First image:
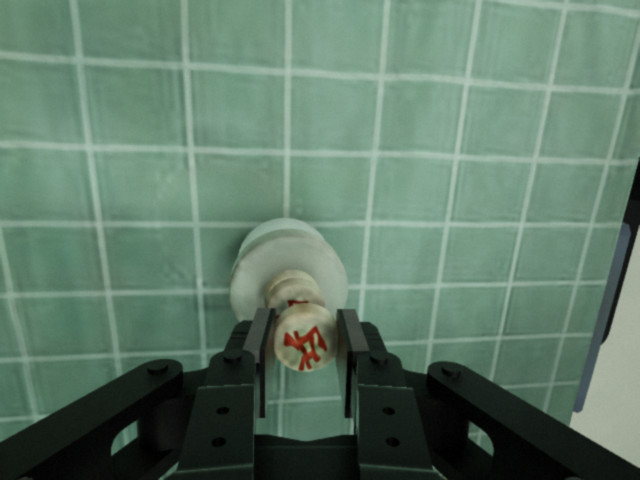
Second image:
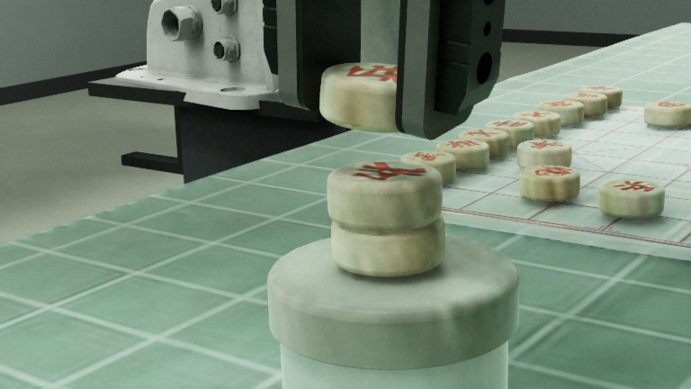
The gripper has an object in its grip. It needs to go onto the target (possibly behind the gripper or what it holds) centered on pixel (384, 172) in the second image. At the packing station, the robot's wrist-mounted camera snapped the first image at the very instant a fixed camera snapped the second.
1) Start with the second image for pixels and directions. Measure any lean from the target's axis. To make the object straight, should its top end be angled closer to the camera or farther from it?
It should be angled farther from the camera.
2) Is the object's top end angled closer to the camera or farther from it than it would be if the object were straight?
It's angled closer to the camera.
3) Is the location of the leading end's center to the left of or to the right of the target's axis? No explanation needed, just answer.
left
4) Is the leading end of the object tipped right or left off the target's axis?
left
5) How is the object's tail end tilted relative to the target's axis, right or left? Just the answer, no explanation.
right
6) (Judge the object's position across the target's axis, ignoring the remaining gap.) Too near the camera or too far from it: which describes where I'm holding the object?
Too far from it.
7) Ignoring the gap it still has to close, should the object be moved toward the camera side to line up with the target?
Yes
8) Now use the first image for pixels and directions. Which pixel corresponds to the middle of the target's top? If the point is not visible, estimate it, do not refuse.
[296, 313]
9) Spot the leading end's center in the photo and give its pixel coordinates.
[306, 330]
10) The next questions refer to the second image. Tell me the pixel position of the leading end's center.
[376, 118]
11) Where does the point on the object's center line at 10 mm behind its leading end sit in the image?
[380, 73]
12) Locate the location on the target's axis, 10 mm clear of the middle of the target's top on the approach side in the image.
[383, 127]
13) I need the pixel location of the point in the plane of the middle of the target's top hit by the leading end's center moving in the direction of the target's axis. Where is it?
[377, 169]
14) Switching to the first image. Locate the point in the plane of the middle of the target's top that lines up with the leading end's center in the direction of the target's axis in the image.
[302, 316]
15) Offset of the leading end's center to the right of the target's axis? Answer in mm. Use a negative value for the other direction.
2
